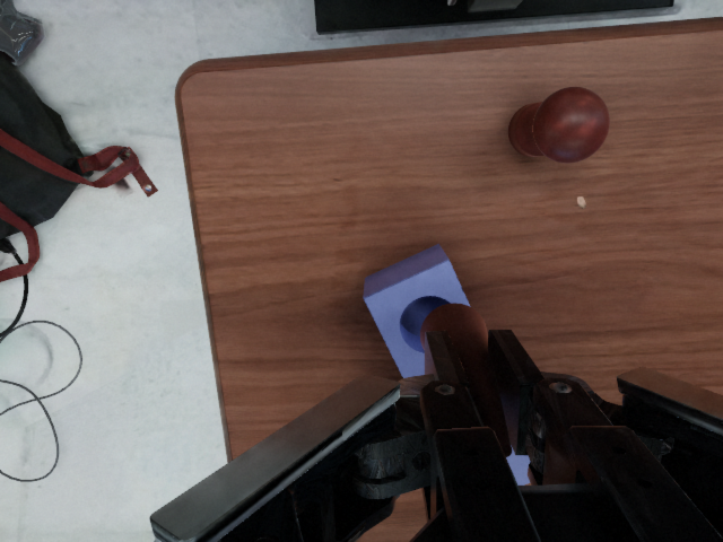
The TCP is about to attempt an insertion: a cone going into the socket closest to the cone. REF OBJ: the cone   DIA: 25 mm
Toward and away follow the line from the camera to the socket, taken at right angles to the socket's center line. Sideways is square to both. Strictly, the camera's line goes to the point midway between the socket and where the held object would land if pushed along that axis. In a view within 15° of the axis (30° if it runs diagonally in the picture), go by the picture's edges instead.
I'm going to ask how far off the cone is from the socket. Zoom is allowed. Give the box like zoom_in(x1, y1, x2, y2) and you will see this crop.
zoom_in(290, 180, 600, 490)
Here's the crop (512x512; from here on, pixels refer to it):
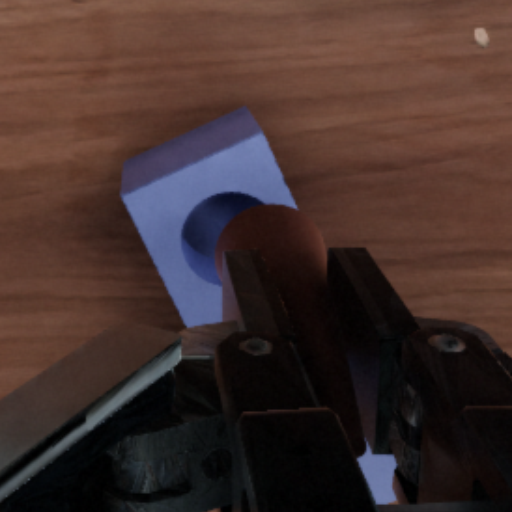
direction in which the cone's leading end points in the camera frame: [0.01, -0.24, 0.97]
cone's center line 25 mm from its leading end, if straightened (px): [287, 300]
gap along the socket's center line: 0.0320 m
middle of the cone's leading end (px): [269, 256]
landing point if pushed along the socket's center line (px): [252, 214]
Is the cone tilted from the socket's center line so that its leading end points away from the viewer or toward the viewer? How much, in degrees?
1° toward
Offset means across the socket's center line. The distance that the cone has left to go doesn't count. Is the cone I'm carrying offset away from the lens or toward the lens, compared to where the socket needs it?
It's offset toward the lens.
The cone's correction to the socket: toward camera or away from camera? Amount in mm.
Away from camera, 5.0 mm.
